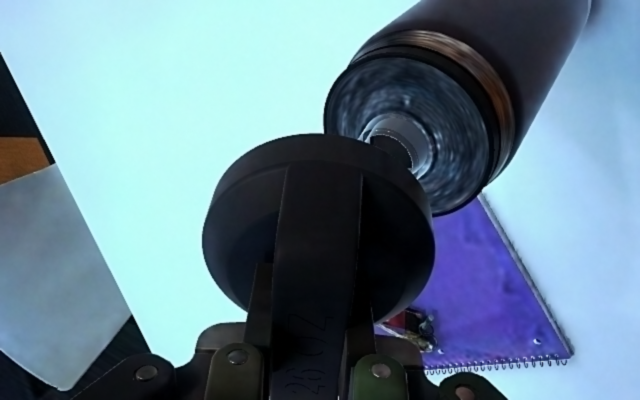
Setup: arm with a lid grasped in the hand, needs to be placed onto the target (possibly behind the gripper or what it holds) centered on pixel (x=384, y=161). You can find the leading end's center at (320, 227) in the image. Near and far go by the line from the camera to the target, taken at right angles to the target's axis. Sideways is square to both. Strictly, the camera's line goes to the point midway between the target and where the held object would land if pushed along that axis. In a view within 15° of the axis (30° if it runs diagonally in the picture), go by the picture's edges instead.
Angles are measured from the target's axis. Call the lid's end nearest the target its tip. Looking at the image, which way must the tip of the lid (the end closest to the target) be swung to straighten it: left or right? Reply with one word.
right
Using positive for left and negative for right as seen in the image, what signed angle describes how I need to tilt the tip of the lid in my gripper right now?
-23°
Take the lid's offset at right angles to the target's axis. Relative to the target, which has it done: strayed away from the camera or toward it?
away
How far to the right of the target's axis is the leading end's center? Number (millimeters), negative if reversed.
-1.7
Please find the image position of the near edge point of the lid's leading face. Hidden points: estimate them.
(378, 147)
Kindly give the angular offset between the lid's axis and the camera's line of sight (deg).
41 deg
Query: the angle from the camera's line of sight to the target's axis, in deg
38 deg
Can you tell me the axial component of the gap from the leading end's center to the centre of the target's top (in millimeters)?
47.5 mm
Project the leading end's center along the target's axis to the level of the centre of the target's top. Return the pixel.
(378, 162)
